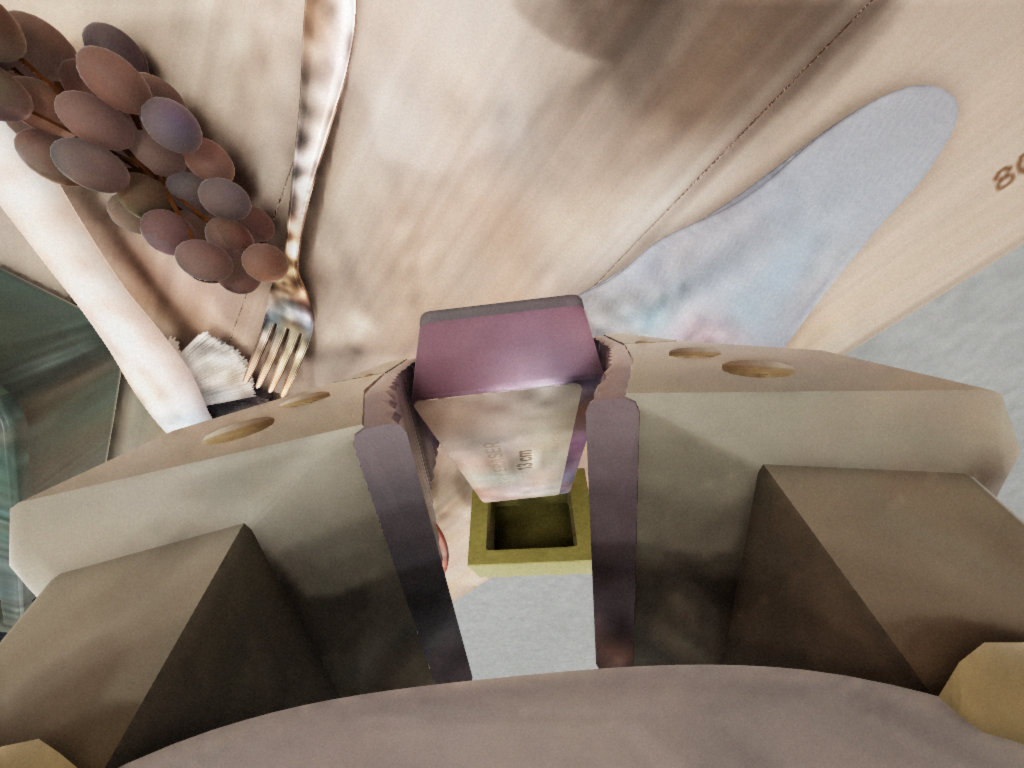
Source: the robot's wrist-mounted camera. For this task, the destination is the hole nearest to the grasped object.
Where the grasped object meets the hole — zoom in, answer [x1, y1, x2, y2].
[310, 240, 740, 670]
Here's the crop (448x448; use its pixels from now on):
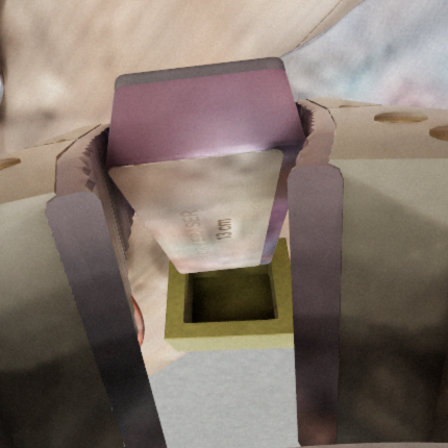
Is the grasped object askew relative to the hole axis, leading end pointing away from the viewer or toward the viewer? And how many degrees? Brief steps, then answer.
If it were straight, the grasped object would be seen about 25° from end-on
It's seen about 17° from end-on
Its back end leans 25 - 17 = 8° toward the viewer, so its leading end points away from the viewer
So: Away, 8°
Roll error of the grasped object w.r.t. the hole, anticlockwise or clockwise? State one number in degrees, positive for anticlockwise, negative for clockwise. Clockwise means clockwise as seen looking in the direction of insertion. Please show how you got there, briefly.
Across its leading end, its midline runs from (180, 245) to (264, 236)
Matched to the hole, that would run from (180, 242) to (264, 238)
So it's rolled about 3° anticlockwise
So: 3
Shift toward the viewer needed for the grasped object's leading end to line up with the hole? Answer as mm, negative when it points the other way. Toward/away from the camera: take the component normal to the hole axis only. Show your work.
Leading end at (222, 240), hole at (229, 288)
Gap along the axis ≈ 26.1 mm
Pushed straight in, it lands at (225, 257)
Its miss has a component of 31.0 px away from the viewer
Scale that way ≈ 1.54 px/mm
Offset = 31.0 / 1.54 = 20.1 mm
So: 20.1
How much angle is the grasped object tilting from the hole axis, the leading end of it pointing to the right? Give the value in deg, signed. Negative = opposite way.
-1
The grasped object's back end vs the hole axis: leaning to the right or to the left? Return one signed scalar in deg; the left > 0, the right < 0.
-1
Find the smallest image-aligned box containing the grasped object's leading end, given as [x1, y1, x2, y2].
[179, 209, 269, 274]
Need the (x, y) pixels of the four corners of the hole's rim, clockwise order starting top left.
(185, 261), (270, 256), (279, 319), (183, 323)
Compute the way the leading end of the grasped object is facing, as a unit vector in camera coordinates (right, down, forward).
[0.07, 0.53, 0.84]
